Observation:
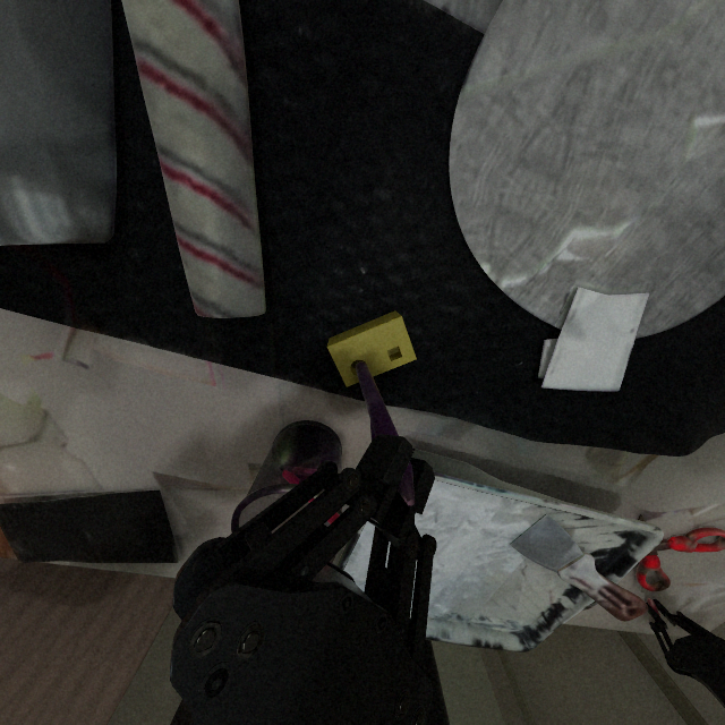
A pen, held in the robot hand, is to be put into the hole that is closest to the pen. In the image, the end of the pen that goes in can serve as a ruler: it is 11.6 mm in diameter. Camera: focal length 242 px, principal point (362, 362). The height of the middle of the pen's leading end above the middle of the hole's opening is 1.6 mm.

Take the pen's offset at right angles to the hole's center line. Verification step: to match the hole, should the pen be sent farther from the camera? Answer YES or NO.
YES

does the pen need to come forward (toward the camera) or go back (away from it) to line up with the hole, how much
back, 2 mm

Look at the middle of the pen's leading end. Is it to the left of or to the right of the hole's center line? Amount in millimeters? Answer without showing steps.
2 mm right

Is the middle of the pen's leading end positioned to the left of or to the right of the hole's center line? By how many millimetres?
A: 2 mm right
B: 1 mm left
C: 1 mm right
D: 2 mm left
A

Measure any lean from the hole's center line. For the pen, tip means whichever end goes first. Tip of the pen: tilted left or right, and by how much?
Left by 4°

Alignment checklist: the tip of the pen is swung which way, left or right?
left
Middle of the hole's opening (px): (359, 368)
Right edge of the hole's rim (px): (367, 367)
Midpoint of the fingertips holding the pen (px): (410, 443)
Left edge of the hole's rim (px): (350, 369)
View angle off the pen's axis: 22°
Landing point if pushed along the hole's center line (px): (361, 365)
